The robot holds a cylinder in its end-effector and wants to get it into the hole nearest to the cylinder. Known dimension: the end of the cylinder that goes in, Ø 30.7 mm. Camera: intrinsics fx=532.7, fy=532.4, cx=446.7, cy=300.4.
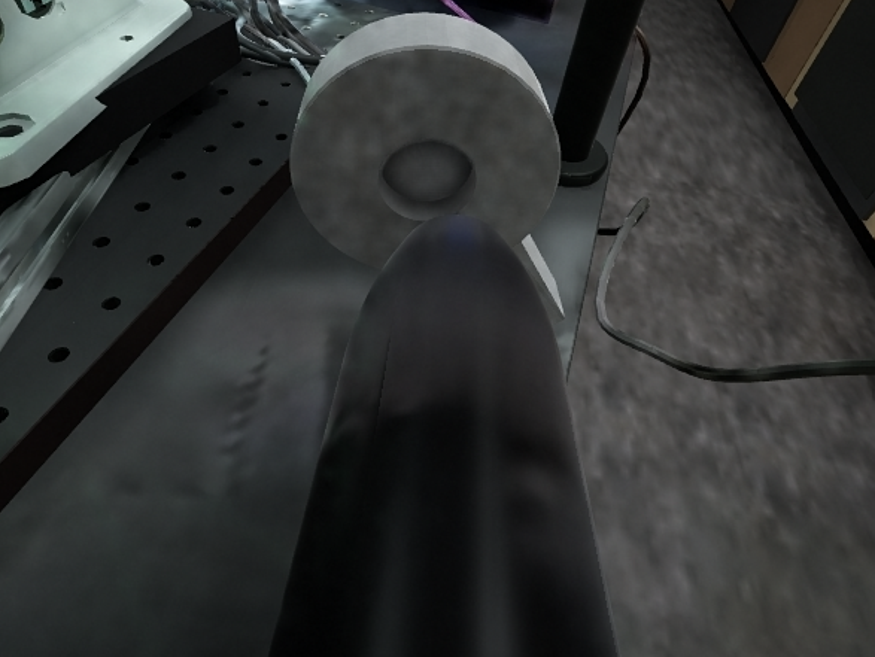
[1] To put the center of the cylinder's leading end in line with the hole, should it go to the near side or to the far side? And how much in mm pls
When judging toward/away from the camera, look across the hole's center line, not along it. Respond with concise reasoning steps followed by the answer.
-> Leading end at (454, 258), hole at (427, 182)
Gap along the axis ≈ 51.1 mm
Pushed straight in, it lands at (443, 140)
Its miss has a component of 41.0 px to the near side
Scale that way ≈ 2.8 px/mm
Offset = 41.0 / 2.8 = 14.6 mm
=> 14.6 mm to the far side
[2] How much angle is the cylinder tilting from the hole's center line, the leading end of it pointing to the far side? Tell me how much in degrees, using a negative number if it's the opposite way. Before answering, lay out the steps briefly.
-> If it were straight, the cylinder would be seen about 44° from end-on
It's seen about 34° from end-on
Its tail end leans 44 - 34 = 10° to the near side, so its leading end points to the far side
=> 10
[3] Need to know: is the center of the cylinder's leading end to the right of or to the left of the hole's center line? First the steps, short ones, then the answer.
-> Leading end at (454, 258), hole at (427, 182)
Gap along the axis ≈ 51.1 mm
Pushed straight in, it lands at (443, 140)
Its miss has a component of 19.4 px right
Scale that way ≈ 3.24 px/mm
Offset = 19.4 / 3.24 = 6.0 mm
=> right
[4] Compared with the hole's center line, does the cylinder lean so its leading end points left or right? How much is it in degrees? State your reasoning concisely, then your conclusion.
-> Leading end at (454, 258)
50 mm back along its center line: (449, 432)
If it were straight, that would be at (473, 459)
The difference has a component of 22.3 px left
At about 6.02 px/mm, that's 22.3 / 6.02 = 3.7 mm
Its tail end leans asin(3.7 / 50) = 4° that way, so its leading end points right
=> 4 degrees right
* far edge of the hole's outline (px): (430, 221)
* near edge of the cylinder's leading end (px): (453, 210)
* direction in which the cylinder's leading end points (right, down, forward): [0.03, -0.62, 0.78]
